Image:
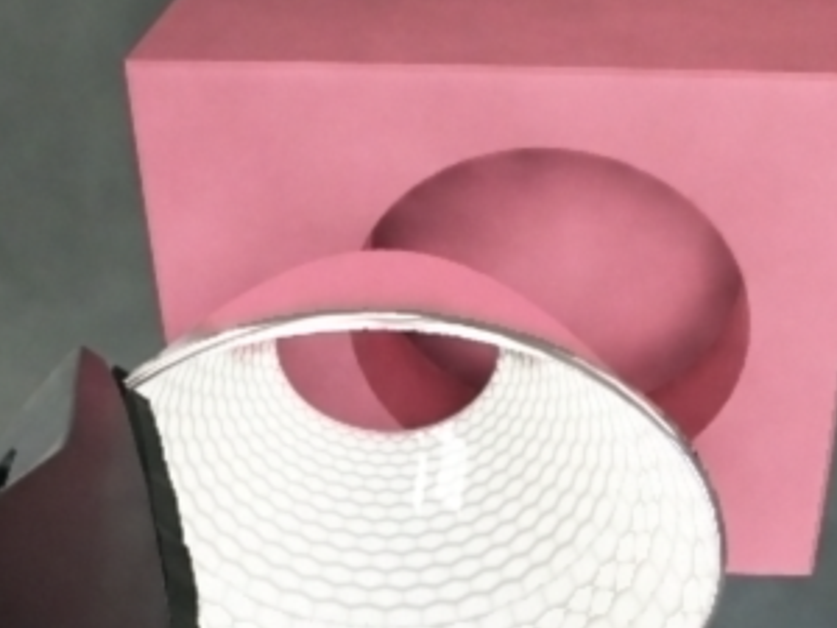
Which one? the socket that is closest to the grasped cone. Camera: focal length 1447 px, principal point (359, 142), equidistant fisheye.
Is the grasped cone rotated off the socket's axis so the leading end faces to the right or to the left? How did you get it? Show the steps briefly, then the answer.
Leading end at (387, 348)
30 mm back along its center line: (380, 518)
If it were straight, that would be at (340, 502)
The difference has a component of 41.7 px to the right
At about 9.17 px/mm, that's 41.7 / 9.17 = 4.5 mm
Its rear end leans asin(4.5 / 30) = 9° that way, so its leading end points to the left
So: left
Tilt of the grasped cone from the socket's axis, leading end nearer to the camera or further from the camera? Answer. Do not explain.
nearer
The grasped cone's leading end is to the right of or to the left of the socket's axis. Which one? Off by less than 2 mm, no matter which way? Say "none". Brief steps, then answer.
Leading end at (387, 348), socket at (547, 329)
Gap along the axis ≈ 12.4 mm
Pushed straight in, it lands at (403, 296)
Its miss has a component of 147.9 px to the left
Scale that way ≈ 7.54 px/mm
Offset = 147.9 / 7.54 = 19.6 mm
So: left
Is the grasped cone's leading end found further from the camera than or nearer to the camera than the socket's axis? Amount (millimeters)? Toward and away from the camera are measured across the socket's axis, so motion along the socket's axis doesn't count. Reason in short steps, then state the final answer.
Leading end at (387, 348), socket at (547, 329)
Gap along the axis ≈ 12.4 mm
Pushed straight in, it lands at (403, 296)
Its miss has a component of 2.6 px nearer to the camera
Scale that way ≈ 6.27 px/mm
Offset = 2.6 / 6.27 = 0.4 mm
So: nearer, 0.4 mm
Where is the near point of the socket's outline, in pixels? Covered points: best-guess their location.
(590, 152)
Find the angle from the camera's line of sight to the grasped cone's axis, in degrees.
39°
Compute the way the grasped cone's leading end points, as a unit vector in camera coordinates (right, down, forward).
[0.04, -0.51, 0.86]
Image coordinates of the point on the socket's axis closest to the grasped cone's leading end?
(539, 384)
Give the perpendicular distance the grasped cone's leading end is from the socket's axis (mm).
19.6 mm
